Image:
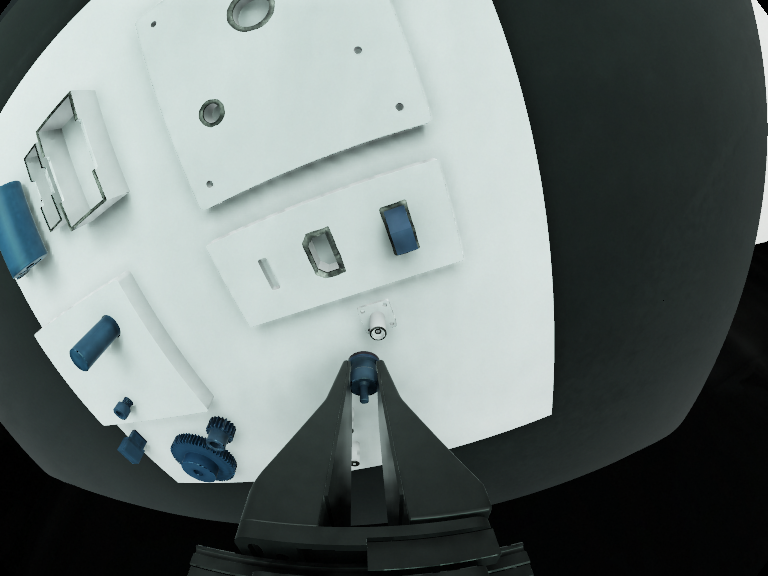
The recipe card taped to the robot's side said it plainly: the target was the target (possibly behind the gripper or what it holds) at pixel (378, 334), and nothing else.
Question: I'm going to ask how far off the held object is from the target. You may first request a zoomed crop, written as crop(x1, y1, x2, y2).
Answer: crop(290, 310, 410, 430)
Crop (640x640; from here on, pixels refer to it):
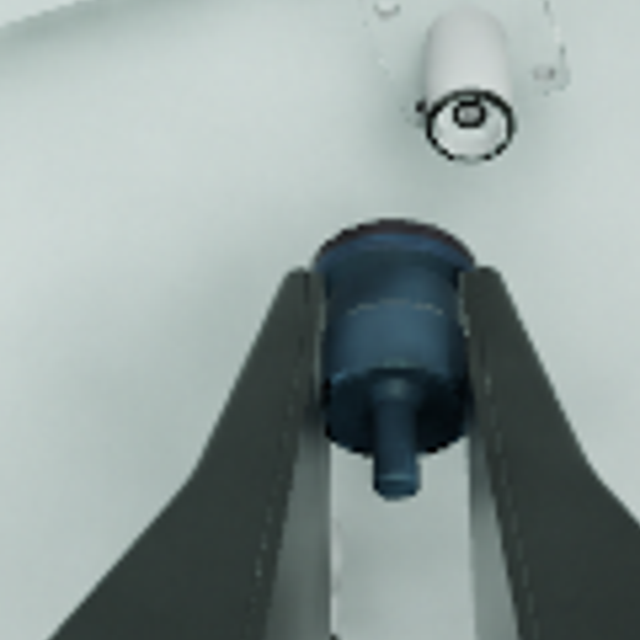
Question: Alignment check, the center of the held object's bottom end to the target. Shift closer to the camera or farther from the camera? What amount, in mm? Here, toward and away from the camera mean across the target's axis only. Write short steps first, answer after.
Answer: Leading end at (393, 272), target at (470, 128)
Gap along the axis ≈ 19.7 mm
Pushed straight on, it lands at (395, 135)
Its miss has a component of 5.4 px farther from the camera
Scale that way ≈ 8.82 px/mm
Offset = 5.4 / 8.82 = 0.6 mm
So: closer, 0.6 mm
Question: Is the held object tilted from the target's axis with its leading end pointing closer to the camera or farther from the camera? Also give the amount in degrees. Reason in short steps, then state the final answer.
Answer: If it were straight, the held object would be seen about 40° from end-on
It's seen about 49° from end-on
Its rear end leans 49 - 40 = 9° farther from the camera, so its leading end points closer to the camera
So: closer, 9 degrees
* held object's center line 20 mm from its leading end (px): (396, 470)
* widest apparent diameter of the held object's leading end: 171 px
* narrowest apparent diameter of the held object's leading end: 111 px
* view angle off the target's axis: 35 degrees
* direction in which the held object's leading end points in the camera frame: [-0.05, -0.59, 0.81]
